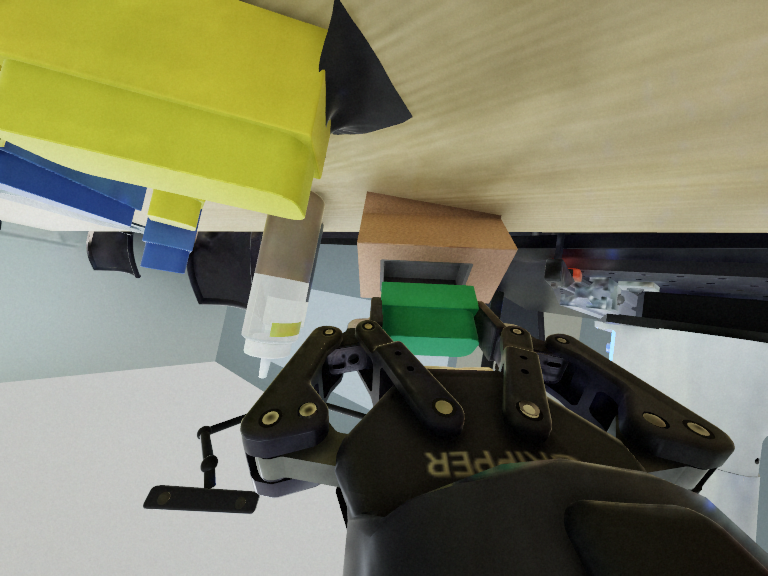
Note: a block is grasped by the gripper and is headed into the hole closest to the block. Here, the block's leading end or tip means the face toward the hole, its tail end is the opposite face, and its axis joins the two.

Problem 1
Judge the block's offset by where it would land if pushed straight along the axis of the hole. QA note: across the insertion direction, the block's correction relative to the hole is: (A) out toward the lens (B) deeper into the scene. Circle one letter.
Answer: B
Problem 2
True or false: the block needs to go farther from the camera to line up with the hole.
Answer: True
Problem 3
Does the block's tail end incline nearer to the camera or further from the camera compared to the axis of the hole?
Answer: further
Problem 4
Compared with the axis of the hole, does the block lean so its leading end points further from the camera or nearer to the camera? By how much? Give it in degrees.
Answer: 6 degrees nearer
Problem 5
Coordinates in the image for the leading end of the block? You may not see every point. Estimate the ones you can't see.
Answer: [424, 297]
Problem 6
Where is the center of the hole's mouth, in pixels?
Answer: [423, 278]
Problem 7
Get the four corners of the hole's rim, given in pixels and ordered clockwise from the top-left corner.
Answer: [384, 260], [469, 264], [458, 294], [382, 290]
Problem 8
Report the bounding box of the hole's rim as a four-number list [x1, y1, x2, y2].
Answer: [382, 260, 469, 294]
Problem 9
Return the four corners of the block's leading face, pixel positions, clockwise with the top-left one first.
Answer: [381, 281], [474, 285], [461, 310], [380, 306]
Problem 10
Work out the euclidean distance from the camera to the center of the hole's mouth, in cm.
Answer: 19.8 cm
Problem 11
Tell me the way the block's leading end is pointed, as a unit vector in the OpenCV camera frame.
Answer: [0.03, -0.79, 0.61]
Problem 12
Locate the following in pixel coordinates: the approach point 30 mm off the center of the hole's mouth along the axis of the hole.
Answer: [426, 307]
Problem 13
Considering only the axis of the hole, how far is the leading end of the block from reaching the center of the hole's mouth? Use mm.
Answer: 23.5 mm
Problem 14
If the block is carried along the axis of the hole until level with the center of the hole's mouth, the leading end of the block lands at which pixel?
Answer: [422, 274]
